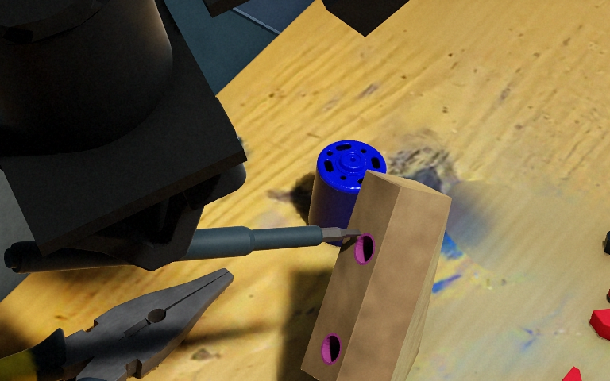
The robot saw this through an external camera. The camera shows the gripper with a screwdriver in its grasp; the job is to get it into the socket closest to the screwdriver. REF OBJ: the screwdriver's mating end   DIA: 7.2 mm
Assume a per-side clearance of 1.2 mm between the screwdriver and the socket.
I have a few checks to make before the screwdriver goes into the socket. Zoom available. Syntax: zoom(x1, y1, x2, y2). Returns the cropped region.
zoom(280, 170, 380, 270)
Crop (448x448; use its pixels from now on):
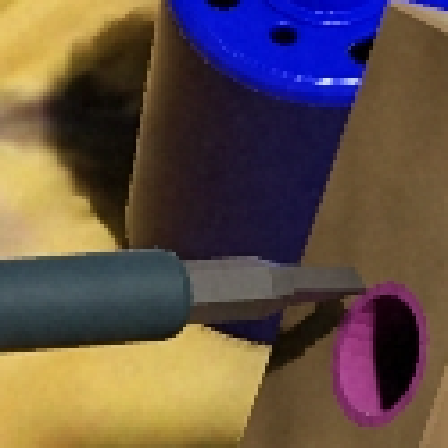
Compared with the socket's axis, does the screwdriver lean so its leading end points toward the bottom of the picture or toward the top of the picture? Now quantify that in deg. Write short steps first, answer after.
Leading end at [359, 280]
20 mm back along its center line: [142, 296]
If it were straight, that would be at [160, 237]
The difference has a component of 61.2 px toward the bottom of the picture
At about 13.03 px/mm, that's 61.2 / 13.03 = 4.7 mm
Its tail end leans asin(4.7 / 20) = 14° that way, so its leading end points toward the top of the picture
Answer: up, 14 deg
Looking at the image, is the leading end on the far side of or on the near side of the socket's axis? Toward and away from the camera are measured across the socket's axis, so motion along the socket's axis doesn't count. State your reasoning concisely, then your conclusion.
Leading end at [359, 280], socket at [379, 354]
Gap along the axis ≈ 2.1 mm
Pushed straight in, it lands at [381, 284]
Its miss has a component of 13.3 px to the far side
Scale that way ≈ 8.17 px/mm
Offset = 13.3 / 8.17 = 1.6 mm
Answer: far side
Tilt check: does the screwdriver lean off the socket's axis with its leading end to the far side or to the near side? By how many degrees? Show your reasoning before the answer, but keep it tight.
If it were straight, the screwdriver would be seen about 51° from end-on
It's seen about 56° from end-on
Its tail end leans 56 - 51 = 5° to the far side, so its leading end points to the near side
Answer: near side, 5 deg
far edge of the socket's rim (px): [341, 346]
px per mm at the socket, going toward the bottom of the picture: 12.9
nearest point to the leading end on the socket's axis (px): [358, 350]
